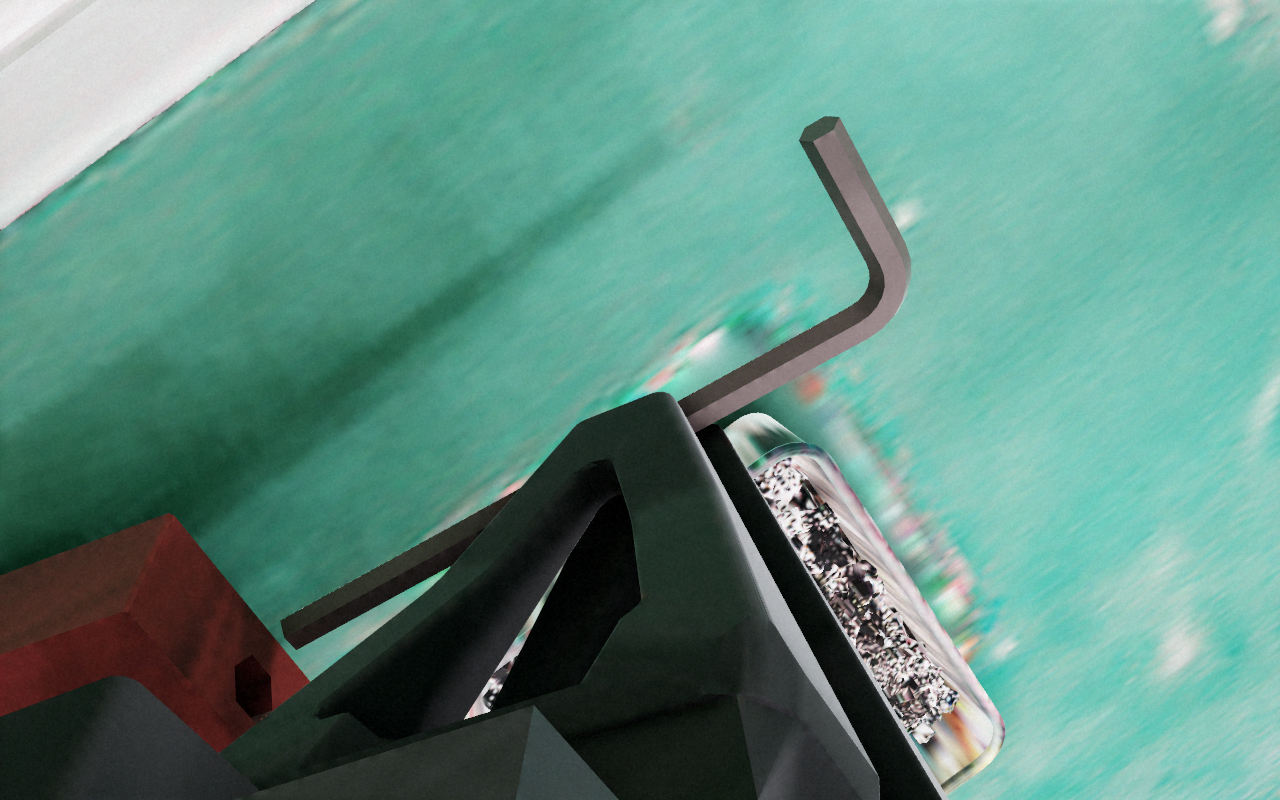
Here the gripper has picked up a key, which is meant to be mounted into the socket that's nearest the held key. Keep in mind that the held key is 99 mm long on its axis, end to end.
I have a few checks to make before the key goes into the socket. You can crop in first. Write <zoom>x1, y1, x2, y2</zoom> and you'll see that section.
<zoom>190, 470, 520, 800</zoom>
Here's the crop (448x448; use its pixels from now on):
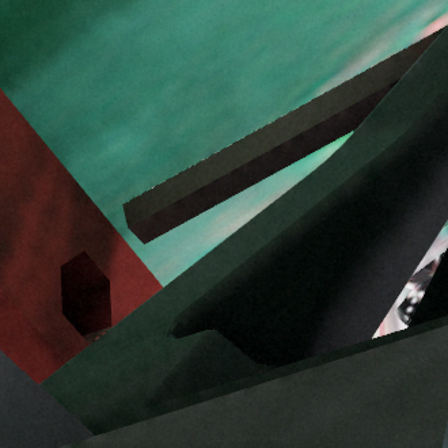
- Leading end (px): (138, 221)
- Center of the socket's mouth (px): (86, 296)
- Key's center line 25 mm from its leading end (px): (341, 109)
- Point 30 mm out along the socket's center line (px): (343, 213)
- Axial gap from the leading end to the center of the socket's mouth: 7 mm
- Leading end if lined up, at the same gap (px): (144, 277)
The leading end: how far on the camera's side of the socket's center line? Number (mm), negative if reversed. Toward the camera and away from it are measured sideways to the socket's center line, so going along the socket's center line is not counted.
-2
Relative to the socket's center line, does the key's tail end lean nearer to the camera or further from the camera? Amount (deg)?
Further, 3°
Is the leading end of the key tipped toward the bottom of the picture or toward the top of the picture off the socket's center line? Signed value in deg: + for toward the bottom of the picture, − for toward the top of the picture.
10
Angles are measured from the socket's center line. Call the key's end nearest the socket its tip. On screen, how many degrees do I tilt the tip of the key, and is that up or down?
10°, up
